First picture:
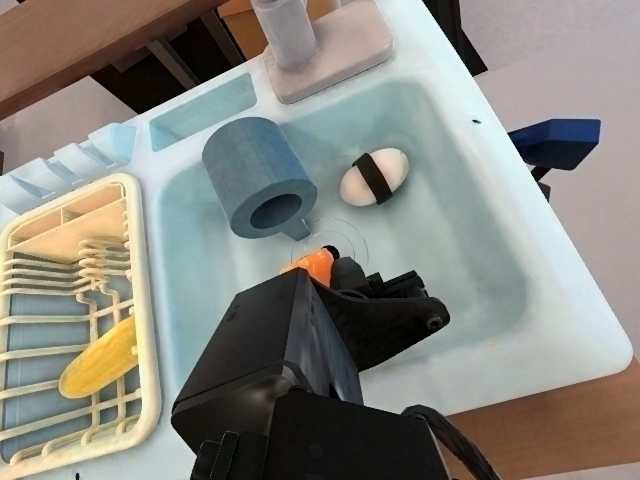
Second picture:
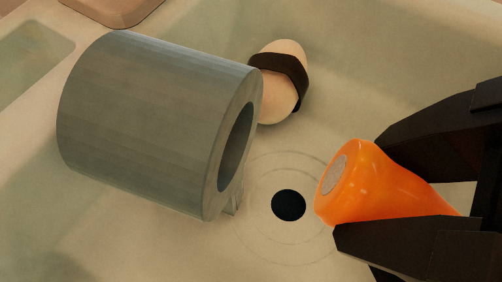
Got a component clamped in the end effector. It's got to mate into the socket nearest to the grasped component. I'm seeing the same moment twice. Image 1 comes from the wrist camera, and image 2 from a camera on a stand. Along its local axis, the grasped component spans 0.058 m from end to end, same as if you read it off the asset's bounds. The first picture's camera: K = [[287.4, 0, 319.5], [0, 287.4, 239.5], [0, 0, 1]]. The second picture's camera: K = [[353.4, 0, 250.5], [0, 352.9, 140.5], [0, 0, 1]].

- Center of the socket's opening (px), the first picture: [276, 212]
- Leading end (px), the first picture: [301, 258]
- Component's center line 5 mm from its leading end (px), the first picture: [306, 266]
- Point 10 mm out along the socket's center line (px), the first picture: [283, 225]
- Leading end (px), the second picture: [332, 174]
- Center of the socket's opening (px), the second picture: [236, 146]
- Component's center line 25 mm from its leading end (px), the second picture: [395, 208]
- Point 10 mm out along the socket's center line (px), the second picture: [262, 155]
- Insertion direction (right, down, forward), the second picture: [-0.93, -0.31, 0.17]
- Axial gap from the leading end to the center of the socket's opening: 35 mm
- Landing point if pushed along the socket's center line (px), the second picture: [237, 142]
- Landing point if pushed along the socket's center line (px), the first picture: [276, 210]
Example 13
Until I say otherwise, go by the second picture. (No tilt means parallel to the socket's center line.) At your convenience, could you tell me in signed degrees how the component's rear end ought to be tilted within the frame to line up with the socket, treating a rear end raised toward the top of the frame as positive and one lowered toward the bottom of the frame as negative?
+10°
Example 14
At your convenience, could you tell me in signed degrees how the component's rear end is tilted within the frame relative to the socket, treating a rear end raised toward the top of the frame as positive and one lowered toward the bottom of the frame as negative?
-10°
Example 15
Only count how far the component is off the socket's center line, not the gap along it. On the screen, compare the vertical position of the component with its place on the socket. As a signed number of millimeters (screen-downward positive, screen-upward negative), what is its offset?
-2 mm
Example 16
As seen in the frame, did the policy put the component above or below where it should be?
Above
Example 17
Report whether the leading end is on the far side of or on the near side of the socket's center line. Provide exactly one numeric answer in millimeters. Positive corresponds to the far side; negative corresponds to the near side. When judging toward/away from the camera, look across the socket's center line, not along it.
-1
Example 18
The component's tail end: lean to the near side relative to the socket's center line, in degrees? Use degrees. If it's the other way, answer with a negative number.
-13
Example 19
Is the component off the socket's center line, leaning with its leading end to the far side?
No
